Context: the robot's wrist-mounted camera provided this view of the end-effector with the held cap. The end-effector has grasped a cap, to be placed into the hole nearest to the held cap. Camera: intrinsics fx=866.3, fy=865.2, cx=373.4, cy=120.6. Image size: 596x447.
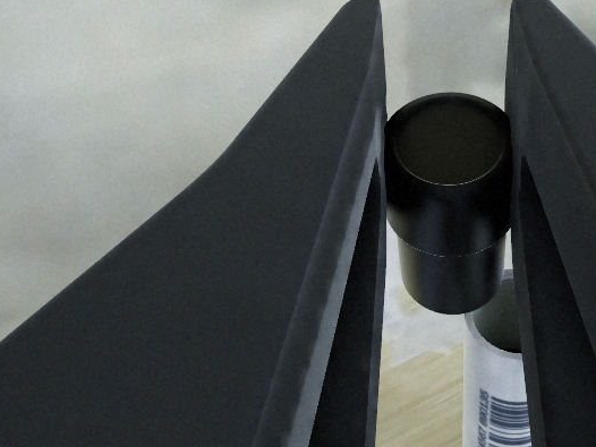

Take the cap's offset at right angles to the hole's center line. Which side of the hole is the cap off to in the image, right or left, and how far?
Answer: Left, 8.3 mm
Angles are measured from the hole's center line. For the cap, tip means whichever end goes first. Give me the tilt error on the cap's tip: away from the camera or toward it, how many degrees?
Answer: Away from the camera, 4°
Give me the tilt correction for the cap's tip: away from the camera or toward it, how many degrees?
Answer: Toward the camera, 4°
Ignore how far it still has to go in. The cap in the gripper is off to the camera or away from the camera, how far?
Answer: To the camera, 6.1 mm.
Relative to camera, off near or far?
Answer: Near
